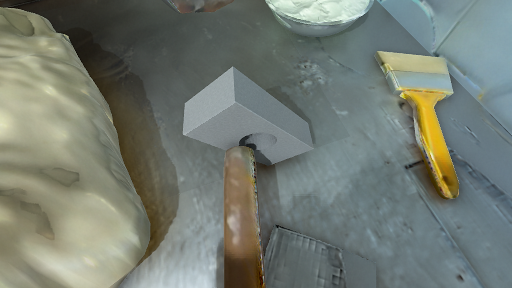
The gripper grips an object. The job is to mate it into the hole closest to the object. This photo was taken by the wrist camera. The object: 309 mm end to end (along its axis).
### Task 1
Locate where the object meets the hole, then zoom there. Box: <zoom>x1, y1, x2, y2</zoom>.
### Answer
<zoom>150, 60, 350, 260</zoom>
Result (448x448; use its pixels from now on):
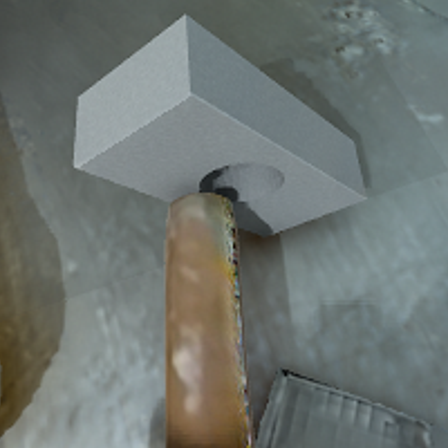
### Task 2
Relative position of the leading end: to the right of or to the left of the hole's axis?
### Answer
left
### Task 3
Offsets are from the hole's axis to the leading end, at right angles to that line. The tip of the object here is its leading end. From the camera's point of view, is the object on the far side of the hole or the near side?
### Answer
The far side
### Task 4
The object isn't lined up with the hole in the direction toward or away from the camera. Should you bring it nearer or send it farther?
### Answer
Nearer
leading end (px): (200, 203)
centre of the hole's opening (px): (242, 184)
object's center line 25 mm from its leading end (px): (203, 263)
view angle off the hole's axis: 63°
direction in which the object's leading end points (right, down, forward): [-0.08, -0.88, 0.46]
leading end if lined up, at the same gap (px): (242, 187)
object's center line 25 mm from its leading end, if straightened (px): (203, 263)
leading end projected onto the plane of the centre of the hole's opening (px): (200, 199)
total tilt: 1°
